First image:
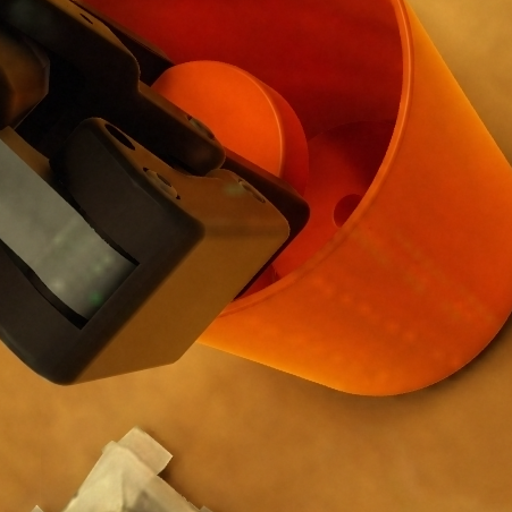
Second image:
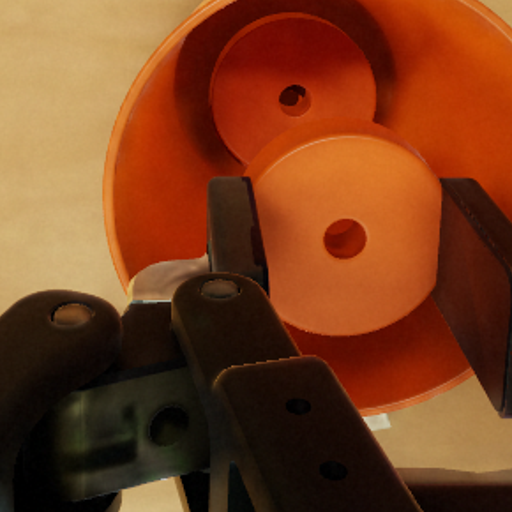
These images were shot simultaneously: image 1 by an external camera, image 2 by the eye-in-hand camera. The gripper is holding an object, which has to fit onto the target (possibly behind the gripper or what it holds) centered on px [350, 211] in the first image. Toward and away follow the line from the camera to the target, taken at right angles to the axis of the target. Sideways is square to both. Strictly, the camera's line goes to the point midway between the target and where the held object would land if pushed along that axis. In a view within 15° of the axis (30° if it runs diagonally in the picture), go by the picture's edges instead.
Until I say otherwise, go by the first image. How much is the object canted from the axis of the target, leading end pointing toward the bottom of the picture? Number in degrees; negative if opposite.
-3.6
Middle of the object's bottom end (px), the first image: (215,179)
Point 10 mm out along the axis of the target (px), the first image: (328,193)
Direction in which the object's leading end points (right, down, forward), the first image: [0.43, 0.26, 0.86]
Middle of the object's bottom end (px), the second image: (334,213)
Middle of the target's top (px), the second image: (294,100)
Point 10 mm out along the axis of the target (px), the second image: (300,111)
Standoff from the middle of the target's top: 43.4 mm
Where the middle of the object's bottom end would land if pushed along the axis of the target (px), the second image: (303,144)
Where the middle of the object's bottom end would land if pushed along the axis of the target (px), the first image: (320,257)
